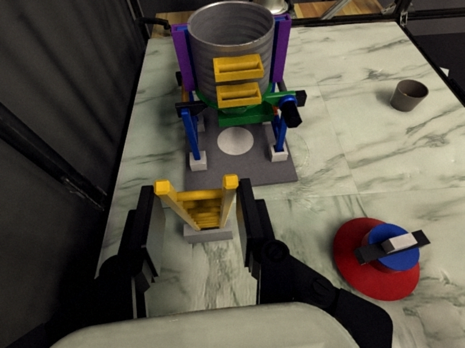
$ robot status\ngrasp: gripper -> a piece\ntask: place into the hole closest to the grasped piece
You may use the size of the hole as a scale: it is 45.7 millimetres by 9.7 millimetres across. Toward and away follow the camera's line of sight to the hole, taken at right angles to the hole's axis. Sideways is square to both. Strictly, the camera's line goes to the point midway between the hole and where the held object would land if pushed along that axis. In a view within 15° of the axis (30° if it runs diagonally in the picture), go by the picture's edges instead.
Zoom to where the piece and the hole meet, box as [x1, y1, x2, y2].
[160, 140, 260, 240]
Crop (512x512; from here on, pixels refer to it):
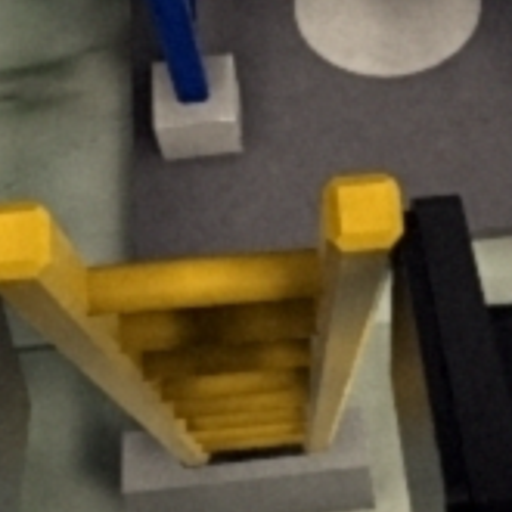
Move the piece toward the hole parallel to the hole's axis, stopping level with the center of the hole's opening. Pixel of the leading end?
(257, 451)
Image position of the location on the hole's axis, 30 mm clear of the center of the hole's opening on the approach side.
(241, 408)
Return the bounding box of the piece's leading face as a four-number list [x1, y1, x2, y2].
[181, 425, 330, 467]
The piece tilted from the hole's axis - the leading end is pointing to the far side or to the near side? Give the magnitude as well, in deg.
Far side, 16 degrees
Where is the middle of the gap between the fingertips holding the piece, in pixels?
(202, 292)
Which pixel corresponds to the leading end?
(255, 446)
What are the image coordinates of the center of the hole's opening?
(254, 445)
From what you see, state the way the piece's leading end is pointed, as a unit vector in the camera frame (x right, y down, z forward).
[-0.06, 0.30, 0.95]
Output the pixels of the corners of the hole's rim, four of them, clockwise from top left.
(179, 438), (327, 421), (330, 451), (179, 468)
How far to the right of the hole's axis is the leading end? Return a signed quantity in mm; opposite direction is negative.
+0.3
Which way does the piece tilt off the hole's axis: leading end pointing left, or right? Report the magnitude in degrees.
0 degrees
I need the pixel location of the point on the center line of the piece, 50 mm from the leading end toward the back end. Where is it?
(250, 429)
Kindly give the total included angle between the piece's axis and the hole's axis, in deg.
16 degrees
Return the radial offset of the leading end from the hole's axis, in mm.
2.3 mm
